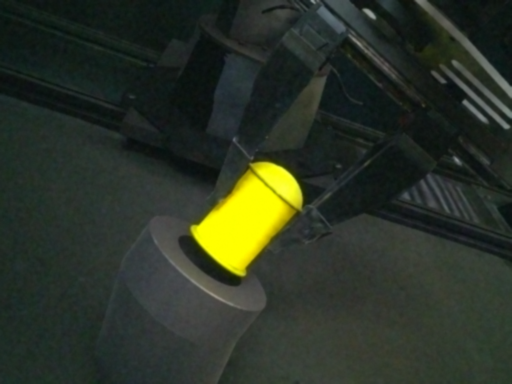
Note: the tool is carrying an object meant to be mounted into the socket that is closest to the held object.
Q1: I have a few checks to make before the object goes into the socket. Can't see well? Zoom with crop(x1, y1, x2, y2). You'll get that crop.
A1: crop(110, 150, 280, 320)
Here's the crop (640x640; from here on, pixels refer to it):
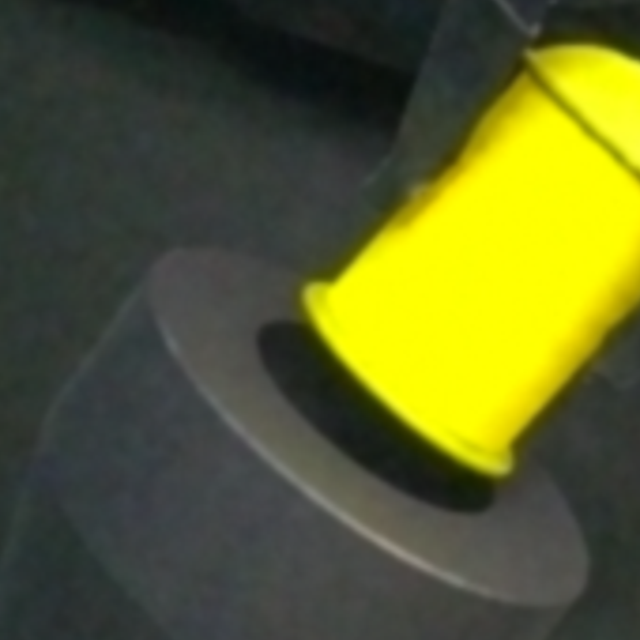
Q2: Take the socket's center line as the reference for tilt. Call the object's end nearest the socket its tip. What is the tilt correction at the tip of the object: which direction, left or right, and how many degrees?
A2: Right, 5°
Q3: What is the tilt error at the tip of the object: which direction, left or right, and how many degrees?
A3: Left, 5°
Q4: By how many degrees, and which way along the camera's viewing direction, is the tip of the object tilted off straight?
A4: 6° toward the camera
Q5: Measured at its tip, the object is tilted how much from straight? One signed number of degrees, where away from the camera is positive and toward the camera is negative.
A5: -6°
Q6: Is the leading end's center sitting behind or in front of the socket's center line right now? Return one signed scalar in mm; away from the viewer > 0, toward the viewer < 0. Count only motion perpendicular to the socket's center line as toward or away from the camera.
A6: -0.3
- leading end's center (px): (403, 383)
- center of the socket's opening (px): (377, 414)
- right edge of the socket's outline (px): (492, 503)
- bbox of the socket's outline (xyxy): [256, 321, 494, 514]
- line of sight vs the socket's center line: 71°
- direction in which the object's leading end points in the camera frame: [-0.67, 0.74, 0.09]
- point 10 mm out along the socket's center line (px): (424, 353)
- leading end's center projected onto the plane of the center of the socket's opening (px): (378, 416)
